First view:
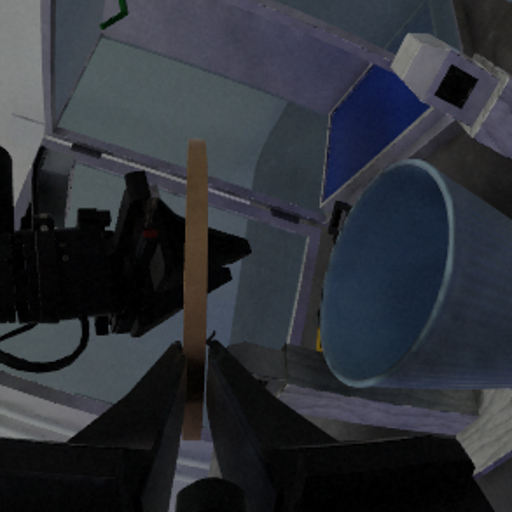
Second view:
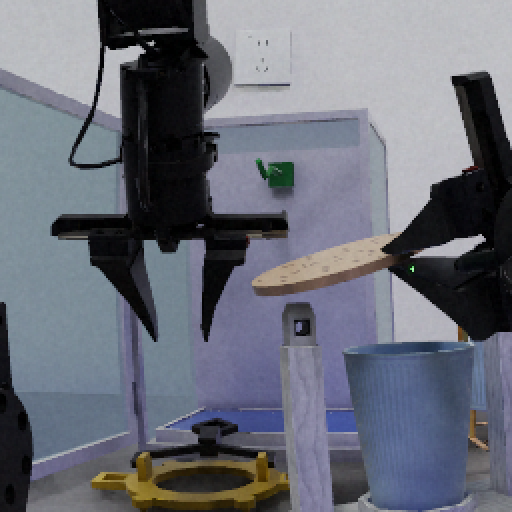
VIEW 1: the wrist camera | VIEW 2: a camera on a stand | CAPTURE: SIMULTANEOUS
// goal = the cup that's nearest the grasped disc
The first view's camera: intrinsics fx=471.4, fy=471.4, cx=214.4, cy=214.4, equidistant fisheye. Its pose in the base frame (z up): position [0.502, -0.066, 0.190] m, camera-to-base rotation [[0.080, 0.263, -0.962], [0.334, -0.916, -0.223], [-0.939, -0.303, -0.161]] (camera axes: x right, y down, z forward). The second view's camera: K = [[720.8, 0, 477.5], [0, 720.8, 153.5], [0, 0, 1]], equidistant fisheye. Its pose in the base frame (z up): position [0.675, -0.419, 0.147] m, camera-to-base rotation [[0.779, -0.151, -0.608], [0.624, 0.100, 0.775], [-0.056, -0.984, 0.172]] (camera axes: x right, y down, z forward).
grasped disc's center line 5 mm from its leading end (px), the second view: (339, 258)
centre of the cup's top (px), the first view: (374, 269)
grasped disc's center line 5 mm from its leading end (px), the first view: (186, 289)
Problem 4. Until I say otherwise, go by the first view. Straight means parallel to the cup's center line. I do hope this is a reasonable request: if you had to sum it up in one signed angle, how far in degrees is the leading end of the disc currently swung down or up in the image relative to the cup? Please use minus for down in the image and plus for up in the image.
+15.8°
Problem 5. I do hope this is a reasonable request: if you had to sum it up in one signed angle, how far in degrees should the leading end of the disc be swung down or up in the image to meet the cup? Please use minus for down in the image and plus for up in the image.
-15.8°
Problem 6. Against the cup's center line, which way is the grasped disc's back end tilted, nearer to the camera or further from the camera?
further
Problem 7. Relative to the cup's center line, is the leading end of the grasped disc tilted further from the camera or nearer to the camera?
nearer
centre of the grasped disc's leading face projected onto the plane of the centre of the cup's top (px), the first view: (321, 323)
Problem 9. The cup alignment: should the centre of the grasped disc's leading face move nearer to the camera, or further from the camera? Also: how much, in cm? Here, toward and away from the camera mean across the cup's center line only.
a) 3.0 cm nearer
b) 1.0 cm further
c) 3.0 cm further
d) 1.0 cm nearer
a
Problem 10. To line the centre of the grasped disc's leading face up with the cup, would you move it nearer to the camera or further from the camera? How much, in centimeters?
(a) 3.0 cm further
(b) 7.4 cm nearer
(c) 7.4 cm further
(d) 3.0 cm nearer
d
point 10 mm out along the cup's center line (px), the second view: (407, 331)
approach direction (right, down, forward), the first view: [0.94, 0.30, 0.16]
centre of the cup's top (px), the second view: (408, 347)
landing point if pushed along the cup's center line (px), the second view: (346, 351)
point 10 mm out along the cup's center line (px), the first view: (350, 261)
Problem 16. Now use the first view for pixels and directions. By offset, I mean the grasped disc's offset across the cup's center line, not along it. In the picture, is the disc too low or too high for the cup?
It's too low in the picture.
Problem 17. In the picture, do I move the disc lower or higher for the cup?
Move it higher in the picture.
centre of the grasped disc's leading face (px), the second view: (342, 266)
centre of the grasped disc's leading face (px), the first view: (200, 289)
